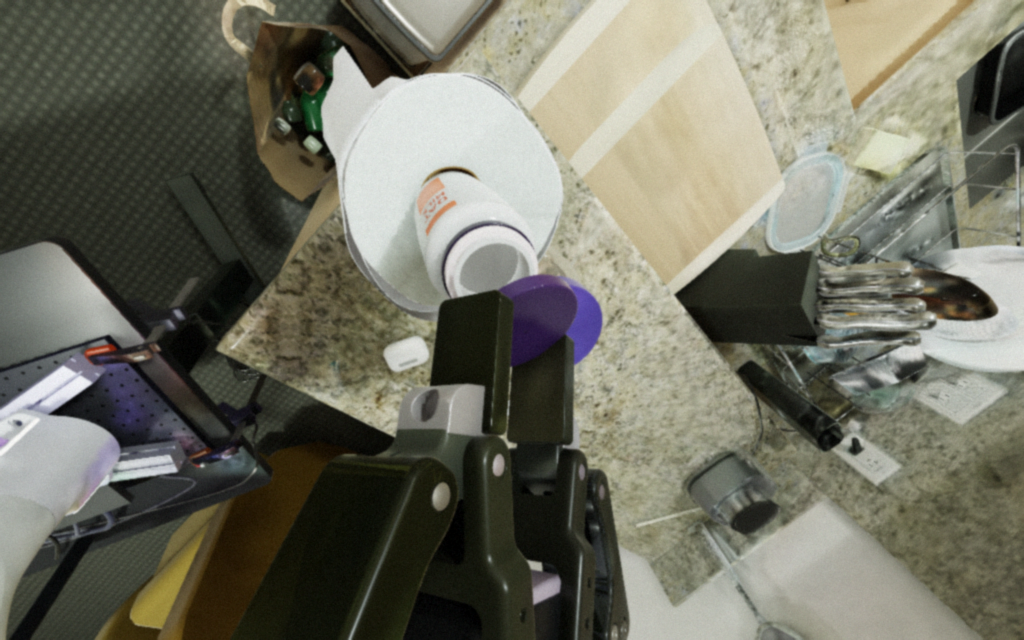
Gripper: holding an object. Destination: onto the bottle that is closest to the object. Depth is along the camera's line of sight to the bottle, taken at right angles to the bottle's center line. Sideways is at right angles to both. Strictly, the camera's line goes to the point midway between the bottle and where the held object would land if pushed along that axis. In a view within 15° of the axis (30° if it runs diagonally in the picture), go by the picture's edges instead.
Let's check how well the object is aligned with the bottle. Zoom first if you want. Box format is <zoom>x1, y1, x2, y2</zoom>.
<zoom>390, 180, 640, 430</zoom>
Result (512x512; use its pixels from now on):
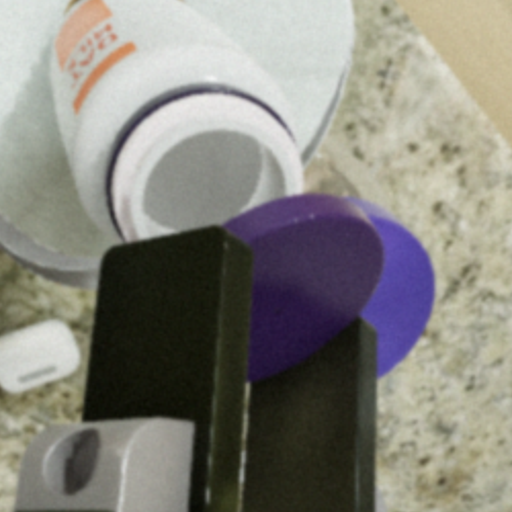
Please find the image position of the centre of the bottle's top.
[216, 201]
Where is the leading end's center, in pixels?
[265, 285]
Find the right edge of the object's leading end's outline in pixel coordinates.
[368, 222]
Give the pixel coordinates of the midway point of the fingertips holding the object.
[249, 282]
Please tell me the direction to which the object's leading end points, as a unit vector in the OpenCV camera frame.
[-0.43, -0.71, 0.56]
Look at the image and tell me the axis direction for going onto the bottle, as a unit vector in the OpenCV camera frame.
[-0.27, -0.48, 0.83]
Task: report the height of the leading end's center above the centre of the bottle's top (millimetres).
32.7 mm
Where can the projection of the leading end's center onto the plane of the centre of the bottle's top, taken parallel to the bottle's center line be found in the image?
[216, 202]
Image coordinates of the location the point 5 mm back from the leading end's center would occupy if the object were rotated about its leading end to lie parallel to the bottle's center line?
[274, 301]
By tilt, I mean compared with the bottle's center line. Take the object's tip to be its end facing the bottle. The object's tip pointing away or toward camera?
toward
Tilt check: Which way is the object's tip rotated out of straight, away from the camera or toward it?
The tip is rotated 22° toward the camera.
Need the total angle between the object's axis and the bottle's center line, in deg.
22 degrees
